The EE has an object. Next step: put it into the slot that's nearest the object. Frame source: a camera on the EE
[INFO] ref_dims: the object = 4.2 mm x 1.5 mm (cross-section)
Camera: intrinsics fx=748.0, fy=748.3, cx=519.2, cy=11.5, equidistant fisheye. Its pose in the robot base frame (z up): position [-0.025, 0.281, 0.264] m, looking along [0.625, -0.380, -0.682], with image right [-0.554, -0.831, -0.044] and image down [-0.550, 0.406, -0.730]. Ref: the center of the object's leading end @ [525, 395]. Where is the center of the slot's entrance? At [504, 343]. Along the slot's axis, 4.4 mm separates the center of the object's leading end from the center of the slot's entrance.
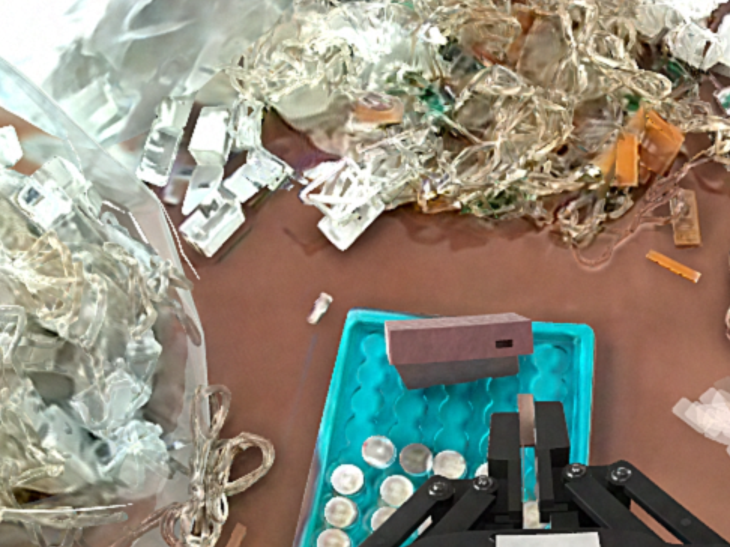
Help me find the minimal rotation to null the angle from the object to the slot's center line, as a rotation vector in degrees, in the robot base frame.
[20, 18, 11]

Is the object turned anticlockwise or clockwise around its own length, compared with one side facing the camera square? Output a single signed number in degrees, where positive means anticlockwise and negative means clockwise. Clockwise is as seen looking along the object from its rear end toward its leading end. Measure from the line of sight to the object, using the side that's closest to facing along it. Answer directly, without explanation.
-2

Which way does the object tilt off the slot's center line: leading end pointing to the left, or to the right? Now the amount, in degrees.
Right, 10°

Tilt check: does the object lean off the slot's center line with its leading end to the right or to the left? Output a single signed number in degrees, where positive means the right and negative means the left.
10

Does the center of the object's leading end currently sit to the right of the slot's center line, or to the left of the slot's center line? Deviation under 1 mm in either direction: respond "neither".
Right

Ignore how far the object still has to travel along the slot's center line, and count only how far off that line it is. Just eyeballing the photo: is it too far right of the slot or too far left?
It's too far right.

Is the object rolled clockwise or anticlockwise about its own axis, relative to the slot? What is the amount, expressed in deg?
Clockwise, 1°

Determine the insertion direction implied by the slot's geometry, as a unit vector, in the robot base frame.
[0.53, -0.06, -0.85]

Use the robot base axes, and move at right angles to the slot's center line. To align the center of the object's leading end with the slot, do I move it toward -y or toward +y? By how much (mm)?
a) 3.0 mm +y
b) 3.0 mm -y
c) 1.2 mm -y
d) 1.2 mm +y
b

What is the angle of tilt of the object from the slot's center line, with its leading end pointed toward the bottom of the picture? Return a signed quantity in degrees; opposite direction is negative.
-27

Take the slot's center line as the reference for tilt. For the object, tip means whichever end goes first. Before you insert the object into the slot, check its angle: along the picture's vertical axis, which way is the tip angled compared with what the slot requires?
Up

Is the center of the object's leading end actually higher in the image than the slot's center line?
No

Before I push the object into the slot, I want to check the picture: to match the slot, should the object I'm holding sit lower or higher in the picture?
higher
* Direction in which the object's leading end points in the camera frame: [-0.02, -0.16, 0.99]
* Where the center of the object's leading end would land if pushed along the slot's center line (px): [521, 392]
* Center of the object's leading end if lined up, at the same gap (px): [507, 345]
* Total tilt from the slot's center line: 29°
